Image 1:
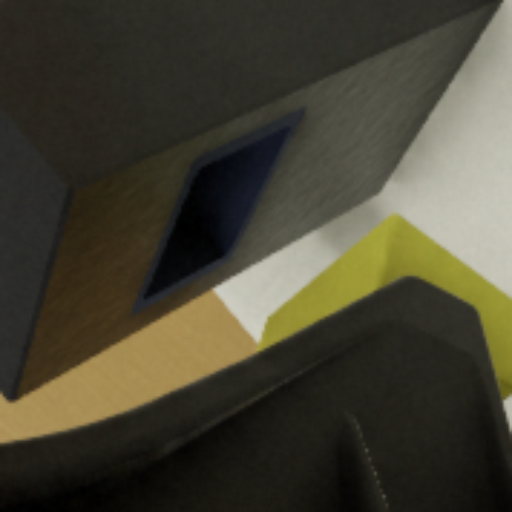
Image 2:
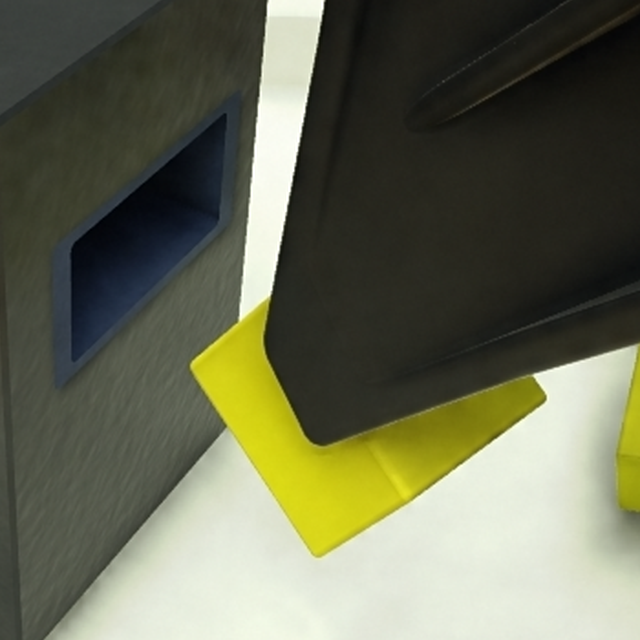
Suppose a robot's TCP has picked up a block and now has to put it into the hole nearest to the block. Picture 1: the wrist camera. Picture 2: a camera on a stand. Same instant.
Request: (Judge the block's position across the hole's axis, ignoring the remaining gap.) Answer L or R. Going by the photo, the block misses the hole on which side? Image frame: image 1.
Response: R

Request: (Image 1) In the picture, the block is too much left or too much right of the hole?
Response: Too much right

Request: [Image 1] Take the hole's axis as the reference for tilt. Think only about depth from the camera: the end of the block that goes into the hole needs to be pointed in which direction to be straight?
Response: Away from the camera

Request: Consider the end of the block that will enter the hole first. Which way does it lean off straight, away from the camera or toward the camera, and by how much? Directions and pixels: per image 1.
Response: Toward the camera, 31°

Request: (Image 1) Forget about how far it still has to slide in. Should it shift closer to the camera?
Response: No

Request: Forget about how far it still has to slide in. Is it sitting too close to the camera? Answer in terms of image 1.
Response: Yes

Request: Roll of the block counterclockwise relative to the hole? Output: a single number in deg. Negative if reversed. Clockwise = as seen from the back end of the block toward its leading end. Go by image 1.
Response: -10

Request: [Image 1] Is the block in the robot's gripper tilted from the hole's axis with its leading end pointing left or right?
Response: Left

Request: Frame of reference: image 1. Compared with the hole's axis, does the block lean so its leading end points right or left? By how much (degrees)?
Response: Left, 14°

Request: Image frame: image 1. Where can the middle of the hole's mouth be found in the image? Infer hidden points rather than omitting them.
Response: [214, 216]

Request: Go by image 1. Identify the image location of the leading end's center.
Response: [315, 305]

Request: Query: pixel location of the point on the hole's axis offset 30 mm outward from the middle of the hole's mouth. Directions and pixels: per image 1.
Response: [353, 376]

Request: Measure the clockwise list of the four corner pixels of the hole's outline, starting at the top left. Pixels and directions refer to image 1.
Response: [197, 169], [292, 124], [227, 254], [142, 301]

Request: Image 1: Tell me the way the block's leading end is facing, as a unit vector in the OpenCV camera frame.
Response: [-0.76, -0.51, -0.41]

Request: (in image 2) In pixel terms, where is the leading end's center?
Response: [311, 290]

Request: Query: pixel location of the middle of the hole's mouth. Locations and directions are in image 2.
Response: [152, 233]

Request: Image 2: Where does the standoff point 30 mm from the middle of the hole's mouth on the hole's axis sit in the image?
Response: [386, 333]

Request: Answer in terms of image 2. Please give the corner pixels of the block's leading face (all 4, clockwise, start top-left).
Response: [184, 366], [271, 292], [428, 219], [343, 288]

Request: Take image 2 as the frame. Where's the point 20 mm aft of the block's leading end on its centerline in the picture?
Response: [412, 439]

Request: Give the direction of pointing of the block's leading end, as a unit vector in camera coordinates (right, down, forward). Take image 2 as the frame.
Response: [-0.55, -0.82, 0.13]

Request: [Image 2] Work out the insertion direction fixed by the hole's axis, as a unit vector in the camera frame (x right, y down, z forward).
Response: [-0.87, -0.37, 0.33]

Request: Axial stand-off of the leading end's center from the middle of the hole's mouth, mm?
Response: 19 mm

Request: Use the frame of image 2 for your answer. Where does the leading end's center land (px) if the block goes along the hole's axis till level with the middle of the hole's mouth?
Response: [165, 228]

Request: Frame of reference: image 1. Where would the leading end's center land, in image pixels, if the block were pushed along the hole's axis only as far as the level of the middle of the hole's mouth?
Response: [225, 202]

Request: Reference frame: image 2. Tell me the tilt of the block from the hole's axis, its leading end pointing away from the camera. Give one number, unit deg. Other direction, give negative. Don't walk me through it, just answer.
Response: -10

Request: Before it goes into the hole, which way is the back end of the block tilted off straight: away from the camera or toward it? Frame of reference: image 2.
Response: The back end is tilted 10° away from the camera.

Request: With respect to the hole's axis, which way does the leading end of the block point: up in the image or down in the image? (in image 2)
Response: Up
